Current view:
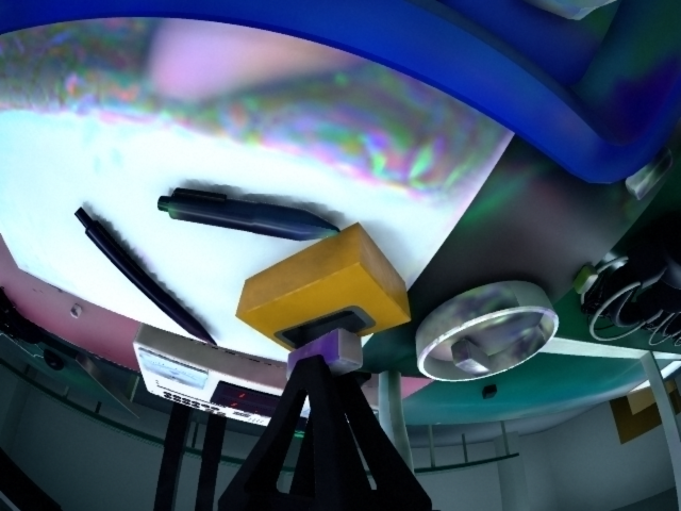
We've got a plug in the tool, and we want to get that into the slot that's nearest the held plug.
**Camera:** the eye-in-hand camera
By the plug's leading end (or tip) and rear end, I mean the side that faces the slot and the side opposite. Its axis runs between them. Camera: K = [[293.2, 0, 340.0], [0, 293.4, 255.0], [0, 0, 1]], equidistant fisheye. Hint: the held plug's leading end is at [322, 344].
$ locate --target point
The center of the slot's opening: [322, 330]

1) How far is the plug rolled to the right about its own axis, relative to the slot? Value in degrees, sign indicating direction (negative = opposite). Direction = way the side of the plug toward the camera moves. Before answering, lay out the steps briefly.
Across its leading end, its midline runs from [311, 339] to [333, 348]
Matched to the slot, that would run from [313, 338] to [331, 349]
So it's rolled about 11° to the left
Final answer: -11
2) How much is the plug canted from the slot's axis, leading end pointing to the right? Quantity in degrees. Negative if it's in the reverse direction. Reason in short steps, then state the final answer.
Leading end at [322, 344]
10 mm back along its center line: [322, 363]
If it were straight, that would be at [321, 363]
The difference has a component of 1.1 px to the right
At about 2.22 px/mm, that's 1.1 / 2.22 = 0.5 mm
Its rear end leans asin(0.5 / 10) = 3° that way, so its leading end points to the left
Final answer: -3
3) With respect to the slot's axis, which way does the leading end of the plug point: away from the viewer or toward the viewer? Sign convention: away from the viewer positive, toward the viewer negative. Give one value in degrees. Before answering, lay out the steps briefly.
If it were straight, the plug would be seen about 62° from end-on
It's seen about 63° from end-on
Its rear end leans 63 - 62 = 1° away from the viewer, so its leading end points toward the viewer
Final answer: -1
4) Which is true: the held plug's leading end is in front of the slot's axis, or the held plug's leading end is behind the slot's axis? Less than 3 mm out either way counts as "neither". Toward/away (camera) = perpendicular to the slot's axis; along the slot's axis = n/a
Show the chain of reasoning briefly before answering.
Leading end at [322, 344], slot at [322, 330]
Gap along the axis ≈ 2.3 mm
Pushed straight in, it lands at [322, 339]
Its miss has a component of 9.2 px away from the viewer
Scale that way ≈ 1.07 px/mm
Offset = 9.2 / 1.07 = 8.6 mm
Final answer: behind
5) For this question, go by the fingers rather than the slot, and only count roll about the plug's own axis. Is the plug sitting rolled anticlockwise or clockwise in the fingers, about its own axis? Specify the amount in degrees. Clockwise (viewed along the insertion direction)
7 deg anticlockwise
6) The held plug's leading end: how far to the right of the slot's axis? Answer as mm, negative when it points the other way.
0.4
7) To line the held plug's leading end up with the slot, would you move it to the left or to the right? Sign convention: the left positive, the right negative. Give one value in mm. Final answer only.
0.4
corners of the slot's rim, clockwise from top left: [279, 333], [349, 308], [369, 326], [300, 347]
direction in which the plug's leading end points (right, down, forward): [-0.03, -0.72, 0.69]
